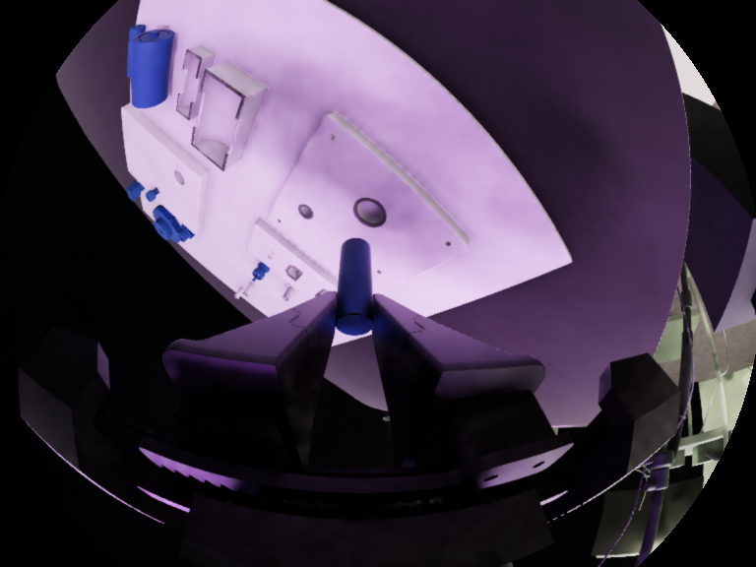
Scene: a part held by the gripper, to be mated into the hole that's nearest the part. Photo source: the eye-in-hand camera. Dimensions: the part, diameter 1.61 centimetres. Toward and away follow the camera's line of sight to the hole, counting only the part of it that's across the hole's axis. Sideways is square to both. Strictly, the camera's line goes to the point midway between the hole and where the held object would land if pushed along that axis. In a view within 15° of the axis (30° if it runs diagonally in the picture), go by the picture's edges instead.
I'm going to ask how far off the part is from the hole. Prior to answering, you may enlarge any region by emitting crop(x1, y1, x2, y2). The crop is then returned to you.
crop(250, 160, 460, 370)
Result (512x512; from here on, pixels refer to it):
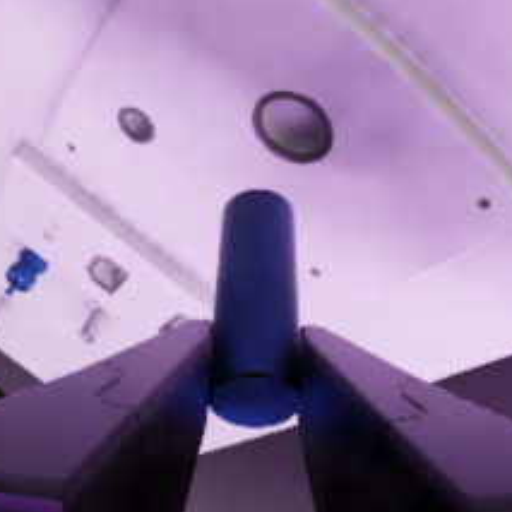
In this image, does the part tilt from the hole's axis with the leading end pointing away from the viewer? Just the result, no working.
Yes
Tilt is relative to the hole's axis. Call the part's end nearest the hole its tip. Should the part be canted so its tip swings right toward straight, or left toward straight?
Right
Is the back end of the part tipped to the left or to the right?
right
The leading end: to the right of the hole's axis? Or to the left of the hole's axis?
Right
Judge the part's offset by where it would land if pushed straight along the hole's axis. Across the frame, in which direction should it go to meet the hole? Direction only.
left
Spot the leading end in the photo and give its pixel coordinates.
(258, 216)
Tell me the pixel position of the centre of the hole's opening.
(291, 127)
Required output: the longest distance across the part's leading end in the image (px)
73
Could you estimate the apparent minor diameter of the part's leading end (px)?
56
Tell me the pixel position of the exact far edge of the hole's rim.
(278, 149)
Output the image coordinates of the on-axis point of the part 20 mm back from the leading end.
(256, 280)
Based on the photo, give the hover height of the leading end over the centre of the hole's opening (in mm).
29.4
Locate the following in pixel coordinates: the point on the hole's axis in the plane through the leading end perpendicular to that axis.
(242, 202)
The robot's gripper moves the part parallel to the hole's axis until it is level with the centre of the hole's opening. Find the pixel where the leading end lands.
(306, 140)
